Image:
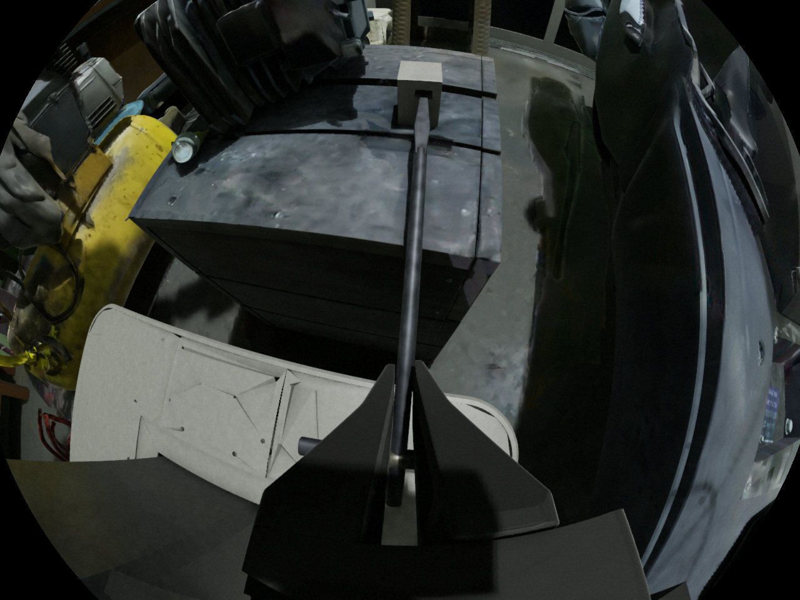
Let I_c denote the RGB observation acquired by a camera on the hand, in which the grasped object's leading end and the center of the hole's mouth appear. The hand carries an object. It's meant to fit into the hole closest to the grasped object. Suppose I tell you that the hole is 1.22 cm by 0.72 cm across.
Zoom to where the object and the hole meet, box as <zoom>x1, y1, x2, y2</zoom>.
<zoom>380, 50, 480, 150</zoom>
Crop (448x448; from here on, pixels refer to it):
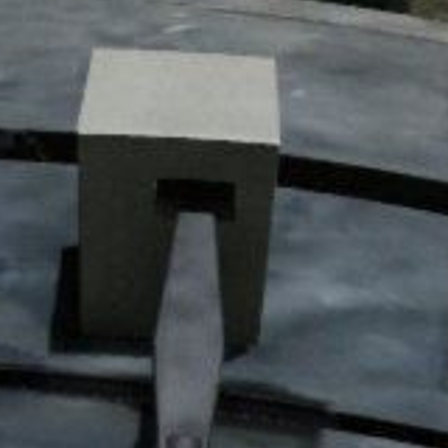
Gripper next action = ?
Swing the object's back end 7° toward the camera, pivoting on its leading end. Move the object 2.2 mm away from the camera. Then push it straight in.
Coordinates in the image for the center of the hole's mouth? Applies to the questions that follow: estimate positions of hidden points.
(195, 200)
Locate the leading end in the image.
(195, 214)
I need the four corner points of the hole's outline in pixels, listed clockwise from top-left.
(154, 177), (239, 182), (236, 223), (152, 217)
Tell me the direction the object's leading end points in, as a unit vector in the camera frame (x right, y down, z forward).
[0.08, -0.97, 0.23]
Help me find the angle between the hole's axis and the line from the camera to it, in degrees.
29
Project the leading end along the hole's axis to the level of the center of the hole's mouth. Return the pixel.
(197, 188)
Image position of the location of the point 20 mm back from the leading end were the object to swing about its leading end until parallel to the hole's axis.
(192, 287)
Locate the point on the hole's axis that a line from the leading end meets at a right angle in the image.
(194, 226)
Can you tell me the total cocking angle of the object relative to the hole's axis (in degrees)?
7
